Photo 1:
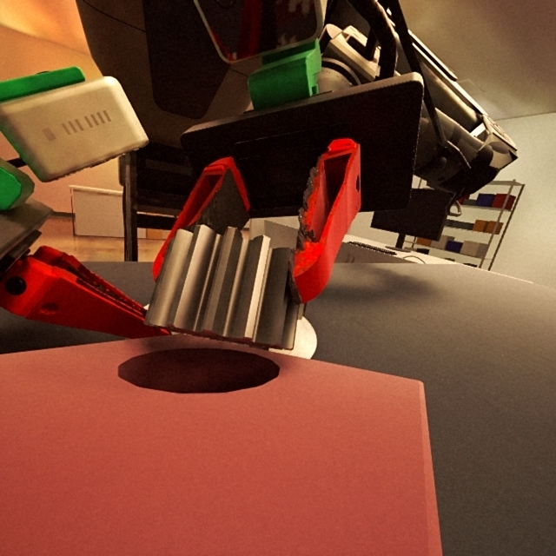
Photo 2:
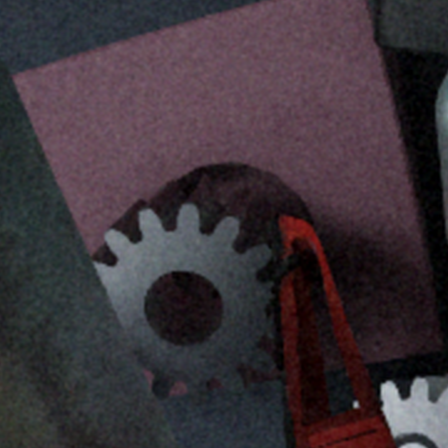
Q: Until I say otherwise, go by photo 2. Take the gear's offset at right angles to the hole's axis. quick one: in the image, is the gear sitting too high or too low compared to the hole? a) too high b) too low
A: b

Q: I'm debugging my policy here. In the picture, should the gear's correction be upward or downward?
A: Upward

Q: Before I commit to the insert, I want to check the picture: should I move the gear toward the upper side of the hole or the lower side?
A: Move it toward the upper side in the picture.

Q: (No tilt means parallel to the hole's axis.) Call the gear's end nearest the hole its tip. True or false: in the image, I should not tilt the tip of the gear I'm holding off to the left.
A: True

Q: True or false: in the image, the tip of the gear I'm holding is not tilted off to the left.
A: False

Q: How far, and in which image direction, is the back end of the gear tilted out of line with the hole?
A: 5° to the right

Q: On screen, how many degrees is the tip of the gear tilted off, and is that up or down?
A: 13°, up

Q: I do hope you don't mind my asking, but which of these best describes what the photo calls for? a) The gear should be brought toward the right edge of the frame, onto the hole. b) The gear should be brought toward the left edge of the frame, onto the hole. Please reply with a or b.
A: a
